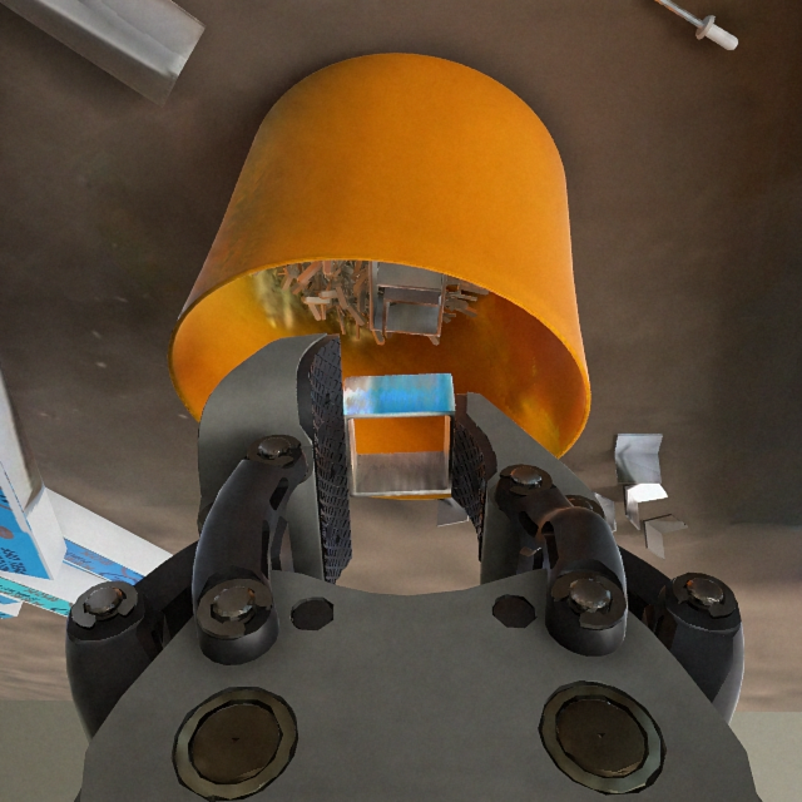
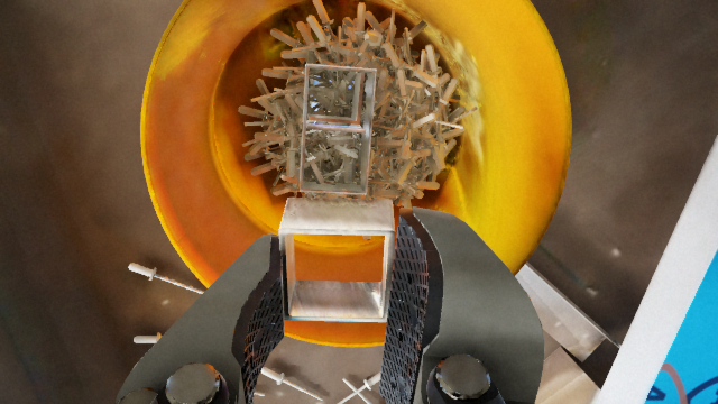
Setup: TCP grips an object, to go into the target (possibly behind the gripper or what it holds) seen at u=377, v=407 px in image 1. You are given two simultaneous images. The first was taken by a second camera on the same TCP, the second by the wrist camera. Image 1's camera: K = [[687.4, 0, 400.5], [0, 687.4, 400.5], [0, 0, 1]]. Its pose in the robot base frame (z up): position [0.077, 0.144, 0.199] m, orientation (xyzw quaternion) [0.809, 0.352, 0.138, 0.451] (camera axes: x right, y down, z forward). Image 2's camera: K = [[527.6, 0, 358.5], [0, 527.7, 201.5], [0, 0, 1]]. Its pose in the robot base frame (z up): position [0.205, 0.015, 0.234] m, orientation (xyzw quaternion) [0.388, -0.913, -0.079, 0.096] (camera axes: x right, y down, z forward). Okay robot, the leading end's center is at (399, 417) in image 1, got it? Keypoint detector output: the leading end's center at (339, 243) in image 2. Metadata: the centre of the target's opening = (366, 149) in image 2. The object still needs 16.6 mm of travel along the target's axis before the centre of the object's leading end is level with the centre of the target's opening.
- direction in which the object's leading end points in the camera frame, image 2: [0.01, -0.49, 0.87]
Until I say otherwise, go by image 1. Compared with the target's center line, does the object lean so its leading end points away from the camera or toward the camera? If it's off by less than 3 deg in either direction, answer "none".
away
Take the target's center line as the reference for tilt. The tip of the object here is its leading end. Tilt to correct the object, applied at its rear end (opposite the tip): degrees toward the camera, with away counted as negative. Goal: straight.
-18°
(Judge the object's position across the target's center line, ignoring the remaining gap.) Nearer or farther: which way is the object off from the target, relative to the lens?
Nearer
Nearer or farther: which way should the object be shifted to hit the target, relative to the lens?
Farther
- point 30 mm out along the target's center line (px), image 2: (383, 166)
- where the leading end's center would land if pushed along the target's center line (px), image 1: (405, 364)
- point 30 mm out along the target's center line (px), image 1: (364, 502)
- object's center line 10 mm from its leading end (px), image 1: (399, 445)
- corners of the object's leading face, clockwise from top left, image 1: (344, 376), (451, 373), (448, 455), (351, 458)
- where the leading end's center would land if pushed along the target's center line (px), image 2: (334, 226)
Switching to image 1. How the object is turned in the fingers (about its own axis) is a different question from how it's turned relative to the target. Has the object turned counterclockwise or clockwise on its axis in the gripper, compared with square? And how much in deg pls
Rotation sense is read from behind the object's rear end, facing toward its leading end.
counterclockwise, 1 deg
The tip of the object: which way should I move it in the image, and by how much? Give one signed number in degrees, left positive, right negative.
-5°
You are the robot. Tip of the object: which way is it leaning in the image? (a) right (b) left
b
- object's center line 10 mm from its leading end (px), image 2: (337, 268)
